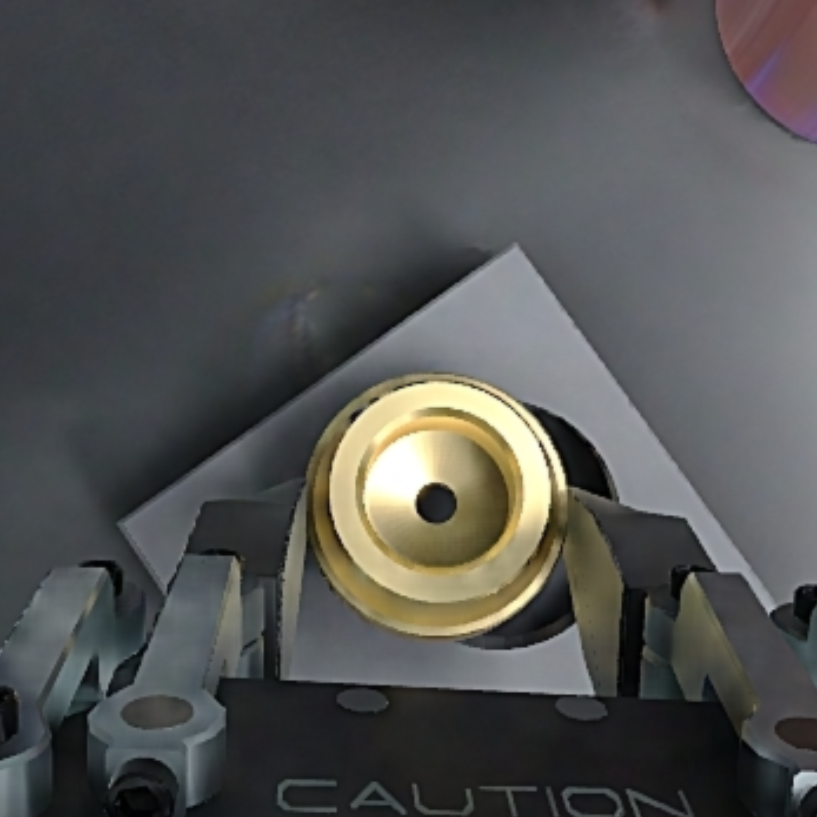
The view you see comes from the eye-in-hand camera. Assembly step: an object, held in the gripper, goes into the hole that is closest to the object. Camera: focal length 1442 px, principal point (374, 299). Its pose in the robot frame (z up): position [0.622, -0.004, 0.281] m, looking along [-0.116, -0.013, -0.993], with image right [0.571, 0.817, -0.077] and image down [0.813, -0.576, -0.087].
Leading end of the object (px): (432, 514)
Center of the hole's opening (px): (496, 523)
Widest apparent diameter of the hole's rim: 252 px
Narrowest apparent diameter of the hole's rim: 247 px
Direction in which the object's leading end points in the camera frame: [0.00, 0.27, 0.96]
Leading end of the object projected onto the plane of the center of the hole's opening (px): (434, 511)
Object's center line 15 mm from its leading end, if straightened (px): (428, 520)
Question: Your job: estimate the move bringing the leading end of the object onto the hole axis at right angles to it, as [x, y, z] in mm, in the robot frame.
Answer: [7.5, 7.3, 0.0]
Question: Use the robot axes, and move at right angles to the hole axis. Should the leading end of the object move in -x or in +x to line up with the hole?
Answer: +x
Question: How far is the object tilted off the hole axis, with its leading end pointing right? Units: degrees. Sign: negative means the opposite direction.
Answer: -4
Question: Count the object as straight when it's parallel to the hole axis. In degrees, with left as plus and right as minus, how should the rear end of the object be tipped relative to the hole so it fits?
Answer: +4°
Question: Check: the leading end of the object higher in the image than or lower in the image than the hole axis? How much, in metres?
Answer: Higher, 0.0020 m
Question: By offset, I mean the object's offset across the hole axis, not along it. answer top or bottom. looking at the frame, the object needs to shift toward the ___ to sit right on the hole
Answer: bottom
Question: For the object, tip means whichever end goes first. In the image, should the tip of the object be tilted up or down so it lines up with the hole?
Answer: up
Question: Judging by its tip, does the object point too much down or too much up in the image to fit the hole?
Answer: down
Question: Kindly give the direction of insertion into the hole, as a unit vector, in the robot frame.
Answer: [0.00, 0.00, -1.00]
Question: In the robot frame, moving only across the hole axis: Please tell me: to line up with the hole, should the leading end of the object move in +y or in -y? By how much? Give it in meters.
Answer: +y, 0.0073 m
